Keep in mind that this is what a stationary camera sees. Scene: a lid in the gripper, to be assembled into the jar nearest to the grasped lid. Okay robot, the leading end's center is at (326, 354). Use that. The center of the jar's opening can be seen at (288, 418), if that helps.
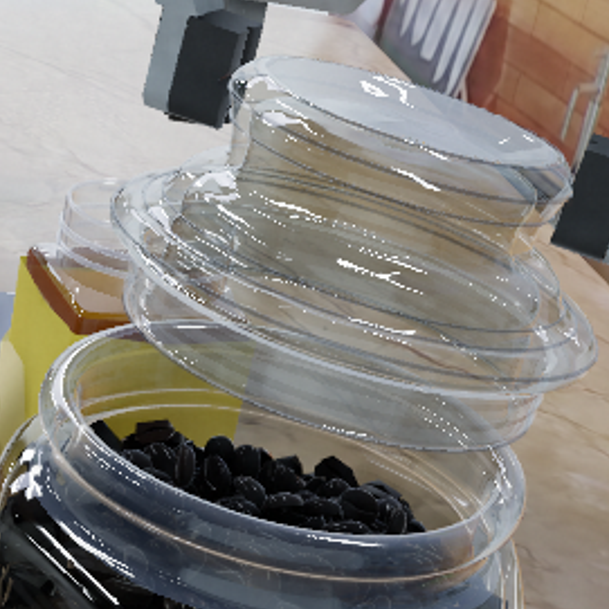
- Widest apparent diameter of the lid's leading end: 428 px
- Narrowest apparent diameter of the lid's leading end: 137 px
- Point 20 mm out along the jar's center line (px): (313, 323)
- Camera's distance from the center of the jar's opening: 29.7 cm
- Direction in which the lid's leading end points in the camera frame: [-0.26, 0.84, 0.47]
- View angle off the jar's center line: 66°
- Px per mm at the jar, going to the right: 5.2
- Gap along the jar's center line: 13.9 mm
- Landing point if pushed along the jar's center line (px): (309, 419)
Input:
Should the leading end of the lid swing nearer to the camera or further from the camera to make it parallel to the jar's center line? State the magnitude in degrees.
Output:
Further, 3°
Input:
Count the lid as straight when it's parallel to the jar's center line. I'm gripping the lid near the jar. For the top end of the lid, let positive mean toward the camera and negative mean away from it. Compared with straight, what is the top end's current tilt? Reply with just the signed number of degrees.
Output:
-3
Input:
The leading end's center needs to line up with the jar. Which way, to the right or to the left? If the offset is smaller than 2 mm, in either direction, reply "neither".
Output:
Left
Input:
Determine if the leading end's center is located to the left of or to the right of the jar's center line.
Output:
Right
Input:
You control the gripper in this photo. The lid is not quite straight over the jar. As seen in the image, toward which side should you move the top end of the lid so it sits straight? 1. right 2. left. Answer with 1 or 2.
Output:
2
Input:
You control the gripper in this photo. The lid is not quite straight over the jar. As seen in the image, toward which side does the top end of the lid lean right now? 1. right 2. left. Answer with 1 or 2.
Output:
1
